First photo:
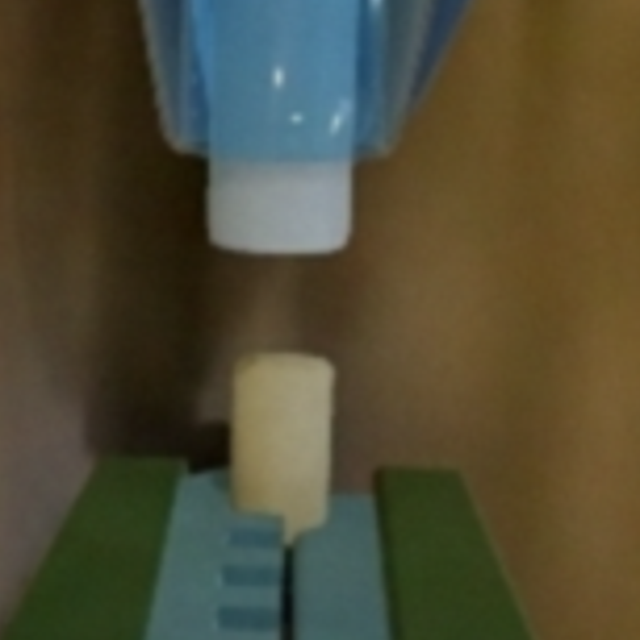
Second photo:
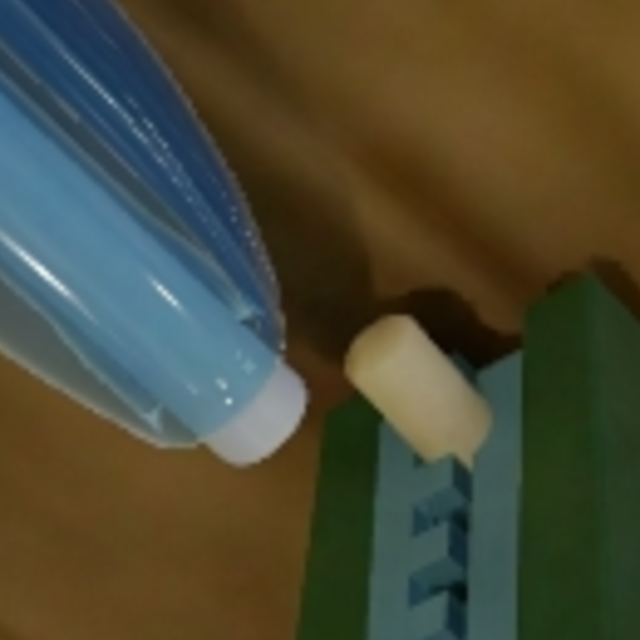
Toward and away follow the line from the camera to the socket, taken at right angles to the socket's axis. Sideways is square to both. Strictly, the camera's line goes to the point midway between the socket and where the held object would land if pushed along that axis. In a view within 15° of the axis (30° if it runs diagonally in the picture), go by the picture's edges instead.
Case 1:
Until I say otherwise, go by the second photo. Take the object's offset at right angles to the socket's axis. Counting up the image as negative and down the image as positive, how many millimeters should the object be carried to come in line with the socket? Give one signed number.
+5 mm

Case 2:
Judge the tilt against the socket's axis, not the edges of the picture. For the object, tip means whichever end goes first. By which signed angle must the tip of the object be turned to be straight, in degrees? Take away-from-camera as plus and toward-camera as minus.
-4°

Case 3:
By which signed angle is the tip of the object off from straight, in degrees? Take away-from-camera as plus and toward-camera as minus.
+4°

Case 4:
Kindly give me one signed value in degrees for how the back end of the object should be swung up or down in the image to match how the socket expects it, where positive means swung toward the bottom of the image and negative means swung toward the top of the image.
-4°

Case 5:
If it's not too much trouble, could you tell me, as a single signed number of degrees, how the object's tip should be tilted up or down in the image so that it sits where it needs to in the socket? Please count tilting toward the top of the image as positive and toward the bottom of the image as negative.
-4°

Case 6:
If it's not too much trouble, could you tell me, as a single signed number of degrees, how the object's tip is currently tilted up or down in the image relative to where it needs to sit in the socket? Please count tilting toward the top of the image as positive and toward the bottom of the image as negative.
+4°

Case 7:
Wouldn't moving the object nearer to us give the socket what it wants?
Yes
